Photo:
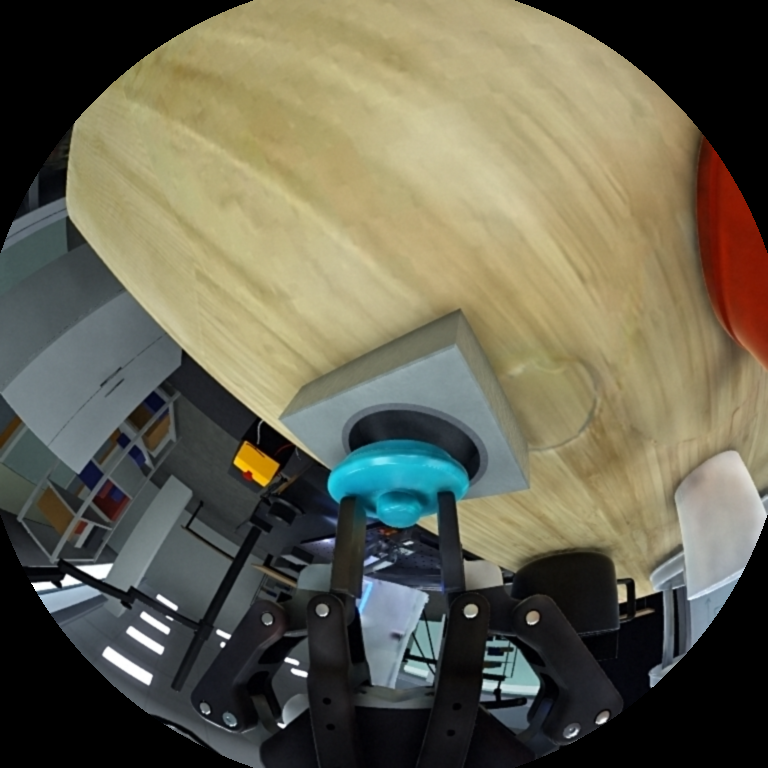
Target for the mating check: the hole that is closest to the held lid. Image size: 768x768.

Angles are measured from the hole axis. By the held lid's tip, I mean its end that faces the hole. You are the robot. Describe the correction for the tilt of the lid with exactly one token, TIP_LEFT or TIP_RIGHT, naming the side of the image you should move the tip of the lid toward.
TIP_RIGHT
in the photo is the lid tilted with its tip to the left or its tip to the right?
left
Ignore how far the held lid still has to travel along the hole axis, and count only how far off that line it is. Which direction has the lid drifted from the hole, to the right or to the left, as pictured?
It has drifted to the left.
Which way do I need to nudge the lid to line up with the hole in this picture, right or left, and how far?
Right, 4.0 mm
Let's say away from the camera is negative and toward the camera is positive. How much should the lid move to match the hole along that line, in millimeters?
+2.9 mm
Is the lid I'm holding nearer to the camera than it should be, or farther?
It's farther than it should be.
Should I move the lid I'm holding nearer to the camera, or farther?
I should move it nearer.
